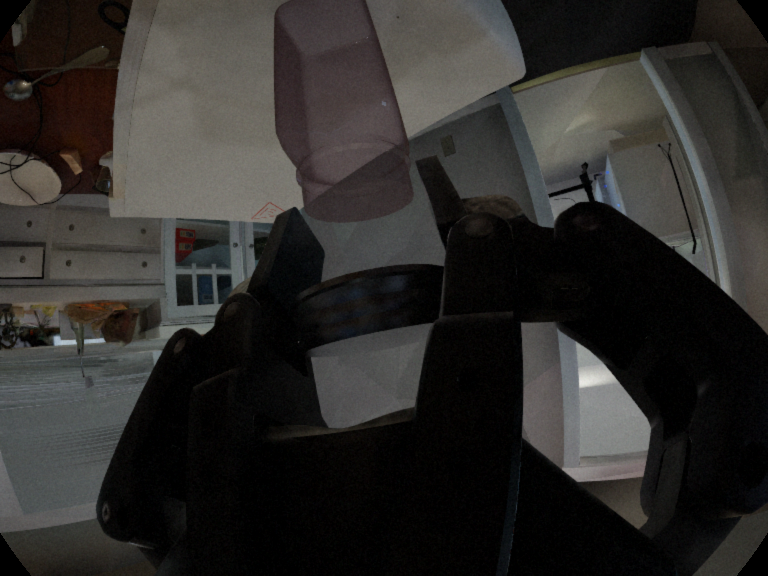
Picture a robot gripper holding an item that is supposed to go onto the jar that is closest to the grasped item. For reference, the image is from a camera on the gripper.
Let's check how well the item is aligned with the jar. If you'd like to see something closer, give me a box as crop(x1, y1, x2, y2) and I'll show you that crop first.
crop(80, 0, 530, 450)
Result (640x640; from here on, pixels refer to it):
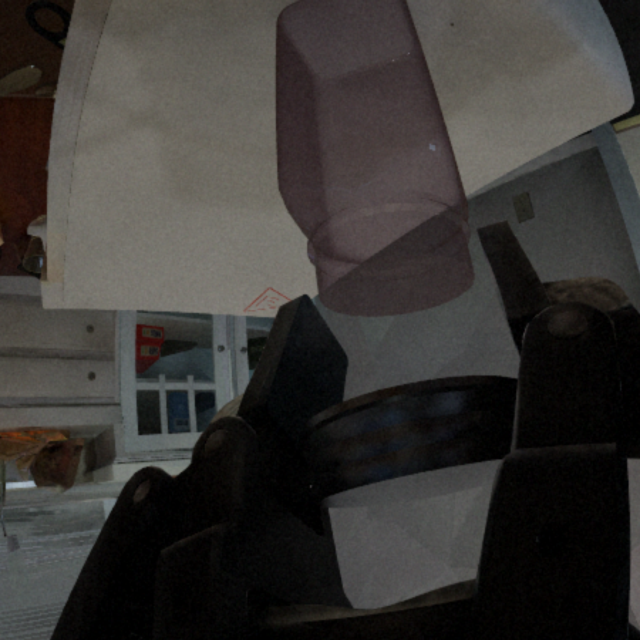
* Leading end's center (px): (418,422)
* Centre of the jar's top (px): (397,290)
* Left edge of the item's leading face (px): (300,444)
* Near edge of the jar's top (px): (393,256)
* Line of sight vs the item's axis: 76 degrees
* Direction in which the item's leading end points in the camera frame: [-0.19, -0.94, 0.27]
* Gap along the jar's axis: 33 mm
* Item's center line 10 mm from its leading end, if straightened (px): (426,477)
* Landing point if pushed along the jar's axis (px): (395,256)
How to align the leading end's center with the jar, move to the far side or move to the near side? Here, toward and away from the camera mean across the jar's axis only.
Far side
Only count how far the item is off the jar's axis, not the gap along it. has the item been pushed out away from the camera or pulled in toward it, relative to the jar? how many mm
pulled in toward the camera, 19 mm
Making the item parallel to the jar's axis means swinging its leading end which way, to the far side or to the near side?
Near side
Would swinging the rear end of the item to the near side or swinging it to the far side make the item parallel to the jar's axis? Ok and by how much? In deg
10 degrees to the far side
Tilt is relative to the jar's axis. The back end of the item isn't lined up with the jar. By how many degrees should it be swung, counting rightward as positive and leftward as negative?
-3°
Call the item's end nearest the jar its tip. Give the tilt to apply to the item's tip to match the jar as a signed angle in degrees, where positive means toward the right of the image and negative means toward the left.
+3°
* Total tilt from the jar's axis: 11 degrees
